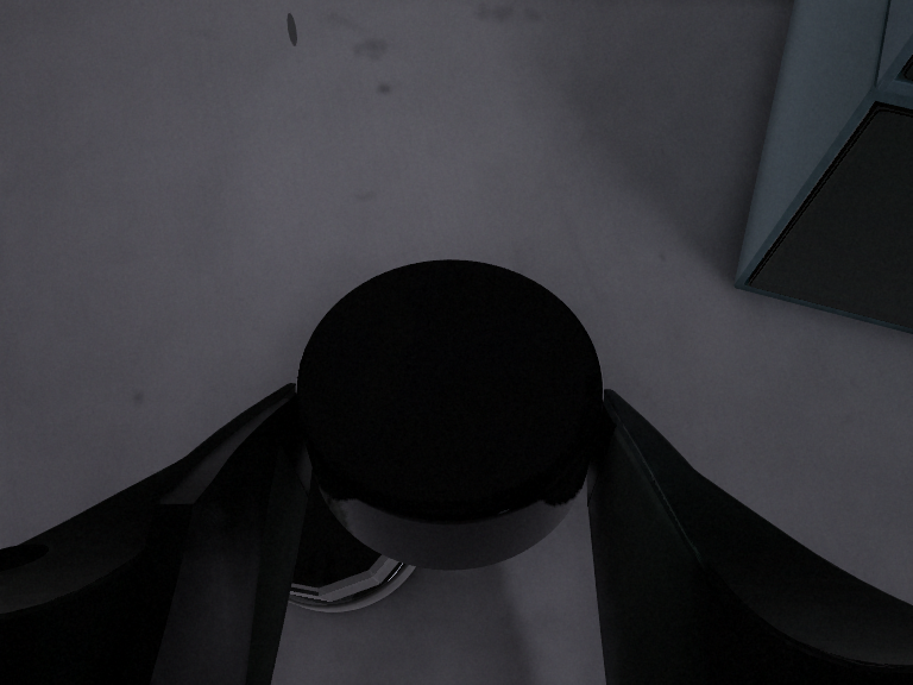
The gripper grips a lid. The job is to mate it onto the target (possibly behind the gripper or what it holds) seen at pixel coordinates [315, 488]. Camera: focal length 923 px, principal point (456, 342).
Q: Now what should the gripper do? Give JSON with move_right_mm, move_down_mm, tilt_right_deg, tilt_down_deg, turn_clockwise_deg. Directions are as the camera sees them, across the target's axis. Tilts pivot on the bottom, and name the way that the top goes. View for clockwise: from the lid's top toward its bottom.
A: {"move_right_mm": -26.0, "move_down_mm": 3.6, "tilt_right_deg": 0, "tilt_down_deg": 15, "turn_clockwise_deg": 0}
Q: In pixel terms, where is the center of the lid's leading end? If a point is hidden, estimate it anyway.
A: (450, 435)
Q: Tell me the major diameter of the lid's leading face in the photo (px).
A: 279
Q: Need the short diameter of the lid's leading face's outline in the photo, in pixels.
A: 247
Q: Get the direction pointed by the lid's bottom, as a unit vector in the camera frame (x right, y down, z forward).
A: [0.00, 0.56, 0.83]
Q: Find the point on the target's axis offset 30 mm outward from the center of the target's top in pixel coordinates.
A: (286, 453)
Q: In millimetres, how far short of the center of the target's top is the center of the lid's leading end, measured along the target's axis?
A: Unclear when looking along the axis: roughly 24 to 42 mm. A look from the side would settle it.
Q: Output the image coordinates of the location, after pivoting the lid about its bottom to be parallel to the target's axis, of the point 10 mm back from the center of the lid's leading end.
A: (449, 420)
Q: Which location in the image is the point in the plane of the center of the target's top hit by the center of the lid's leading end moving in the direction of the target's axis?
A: (453, 468)
